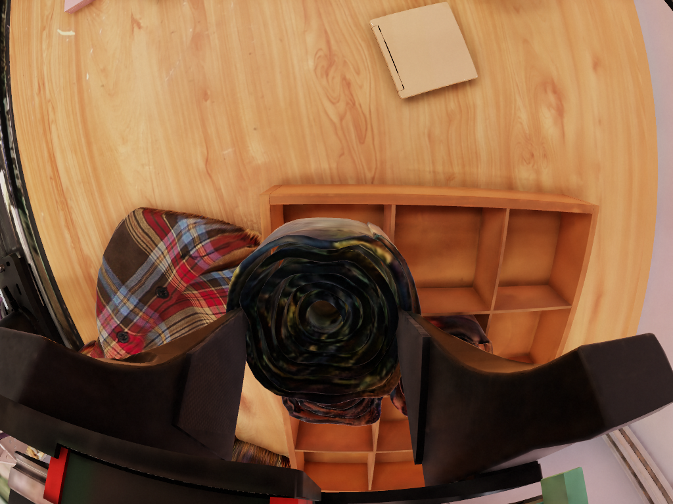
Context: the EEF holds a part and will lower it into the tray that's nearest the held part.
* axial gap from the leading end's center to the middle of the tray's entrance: 33.6 mm

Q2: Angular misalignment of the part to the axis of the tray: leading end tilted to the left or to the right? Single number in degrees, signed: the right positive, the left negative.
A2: -0.2
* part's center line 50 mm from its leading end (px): [324, 319]
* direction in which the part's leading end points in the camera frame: [0.02, -0.24, 0.97]
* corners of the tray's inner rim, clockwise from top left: [269, 204], [392, 203], [386, 314], [277, 312]

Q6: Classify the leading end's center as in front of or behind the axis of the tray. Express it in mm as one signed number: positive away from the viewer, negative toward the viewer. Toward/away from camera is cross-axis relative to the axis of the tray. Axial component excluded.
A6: 0.6
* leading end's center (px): [328, 283]

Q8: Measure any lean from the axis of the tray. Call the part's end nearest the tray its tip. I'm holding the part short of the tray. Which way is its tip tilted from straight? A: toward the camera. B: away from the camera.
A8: B

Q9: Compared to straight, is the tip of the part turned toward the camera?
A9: No
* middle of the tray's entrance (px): [330, 262]
